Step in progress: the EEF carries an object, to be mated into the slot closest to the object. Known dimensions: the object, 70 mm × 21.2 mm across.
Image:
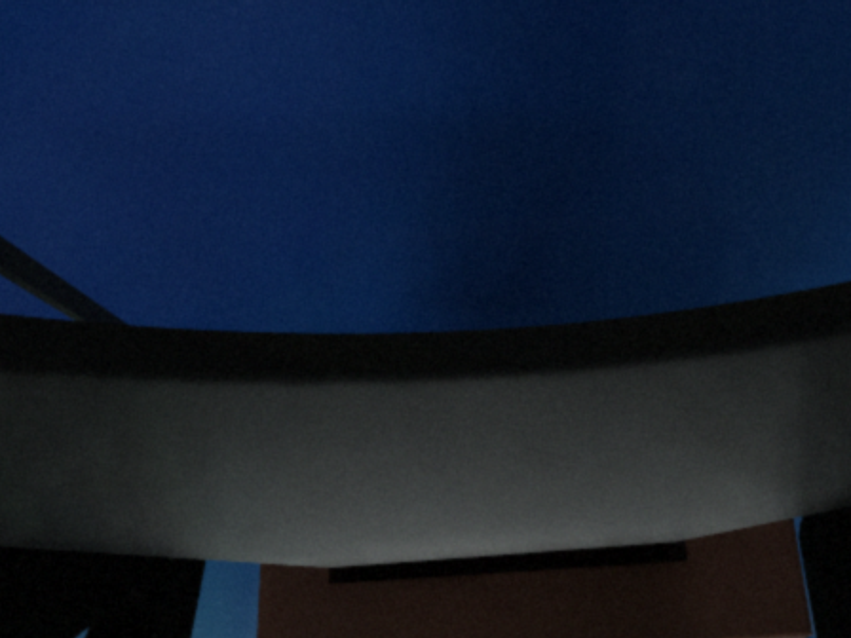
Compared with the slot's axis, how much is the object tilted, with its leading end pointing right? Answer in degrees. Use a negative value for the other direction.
-2
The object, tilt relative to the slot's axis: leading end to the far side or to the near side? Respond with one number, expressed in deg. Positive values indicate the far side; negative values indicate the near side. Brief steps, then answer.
If it were straight, the object would be seen about 21° from end-on
It's seen about 6° from end-on
Its back end leans 21 - 6 = 15° to the near side, so its leading end points to the far side
Final answer: 15
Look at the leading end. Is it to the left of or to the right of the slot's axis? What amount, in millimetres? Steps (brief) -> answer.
Leading end at (501, 501), slot at (505, 512)
Gap along the axis ≈ 11.4 mm
Pushed straight in, it lands at (504, 520)
Its miss has a component of 2.5 px left
Scale that way ≈ 4.66 px/mm
Offset = 2.5 / 4.66 = 0.5 mm
Final answer: 0.5 mm left
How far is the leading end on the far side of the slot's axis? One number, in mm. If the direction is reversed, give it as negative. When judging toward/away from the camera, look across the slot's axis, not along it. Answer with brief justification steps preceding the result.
Leading end at (501, 501), slot at (505, 512)
Gap along the axis ≈ 11.4 mm
Pushed straight in, it lands at (504, 520)
Its miss has a component of 7.6 px to the near side
Scale that way ≈ 4.39 px/mm
Offset = 7.6 / 4.39 = 1.7 mm
Final answer: -1.7
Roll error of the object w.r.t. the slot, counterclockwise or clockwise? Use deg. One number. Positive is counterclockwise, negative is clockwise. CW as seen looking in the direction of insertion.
1
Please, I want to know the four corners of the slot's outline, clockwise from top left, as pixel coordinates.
(331, 466), (673, 444), (687, 560), (328, 584)
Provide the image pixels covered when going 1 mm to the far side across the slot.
4.4
